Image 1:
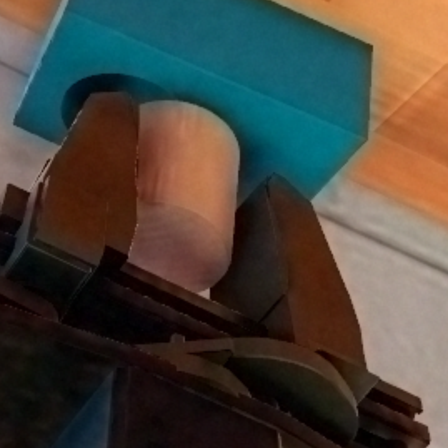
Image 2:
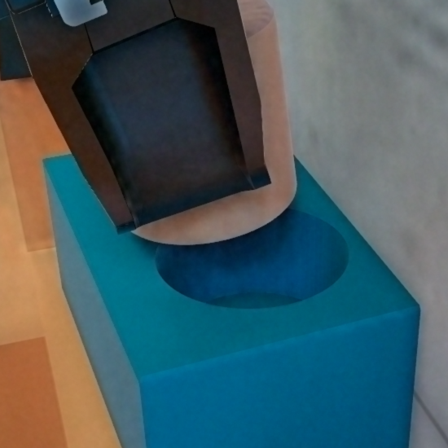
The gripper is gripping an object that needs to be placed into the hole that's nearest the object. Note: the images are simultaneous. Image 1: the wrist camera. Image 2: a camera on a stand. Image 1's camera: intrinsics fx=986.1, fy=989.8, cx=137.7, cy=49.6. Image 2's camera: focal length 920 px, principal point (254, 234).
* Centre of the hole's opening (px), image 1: (125, 121)
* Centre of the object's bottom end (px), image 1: (173, 148)
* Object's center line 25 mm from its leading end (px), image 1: (159, 237)
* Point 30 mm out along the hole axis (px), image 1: (93, 231)
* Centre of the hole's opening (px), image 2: (252, 252)
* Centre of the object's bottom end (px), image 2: (207, 197)
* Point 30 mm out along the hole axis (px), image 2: (247, 65)
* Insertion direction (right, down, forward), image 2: [0.02, 0.86, 0.51]
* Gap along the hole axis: 0.5 cm
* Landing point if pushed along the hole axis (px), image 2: (209, 222)
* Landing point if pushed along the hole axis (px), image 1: (177, 132)
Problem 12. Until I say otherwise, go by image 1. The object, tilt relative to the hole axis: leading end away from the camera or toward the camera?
Away
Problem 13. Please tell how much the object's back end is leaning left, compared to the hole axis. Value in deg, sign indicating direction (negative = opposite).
-2.8
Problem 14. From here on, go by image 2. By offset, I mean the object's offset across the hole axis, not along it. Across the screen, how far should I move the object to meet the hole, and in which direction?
7 mm to the right
